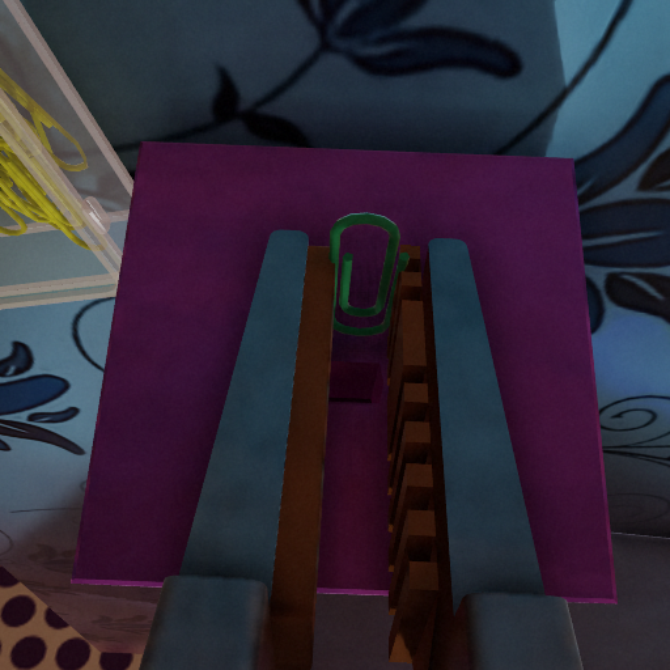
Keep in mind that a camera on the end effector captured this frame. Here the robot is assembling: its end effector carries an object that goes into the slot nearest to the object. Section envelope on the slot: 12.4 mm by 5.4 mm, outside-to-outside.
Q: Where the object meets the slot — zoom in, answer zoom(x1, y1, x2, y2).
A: zoom(240, 180, 490, 430)
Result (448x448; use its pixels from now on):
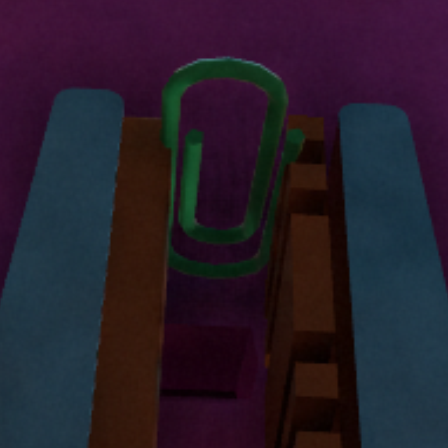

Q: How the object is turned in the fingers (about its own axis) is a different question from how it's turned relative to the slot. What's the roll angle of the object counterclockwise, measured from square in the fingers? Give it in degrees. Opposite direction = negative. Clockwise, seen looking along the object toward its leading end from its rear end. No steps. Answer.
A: -1

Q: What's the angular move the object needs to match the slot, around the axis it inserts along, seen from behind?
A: 2 degrees counterclockwise

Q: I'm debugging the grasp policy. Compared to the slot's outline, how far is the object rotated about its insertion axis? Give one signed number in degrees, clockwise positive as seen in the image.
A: 2°

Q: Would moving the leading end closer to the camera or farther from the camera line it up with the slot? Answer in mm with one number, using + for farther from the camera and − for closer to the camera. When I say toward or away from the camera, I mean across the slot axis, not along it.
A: -6

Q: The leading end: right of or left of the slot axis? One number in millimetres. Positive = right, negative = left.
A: 2

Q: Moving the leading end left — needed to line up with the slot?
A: yes
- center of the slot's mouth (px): (172, 359)
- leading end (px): (211, 273)
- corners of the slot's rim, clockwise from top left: (88, 321), (259, 327), (258, 399), (83, 392)
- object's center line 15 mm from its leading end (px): (224, 184)
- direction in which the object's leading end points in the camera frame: [-0.03, 0.36, 0.93]
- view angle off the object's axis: 21 degrees
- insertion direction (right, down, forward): [-0.02, 0.35, 0.94]
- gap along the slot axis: 1 mm
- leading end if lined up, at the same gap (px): (172, 354)
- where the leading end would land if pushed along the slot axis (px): (210, 280)
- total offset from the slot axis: 7 mm
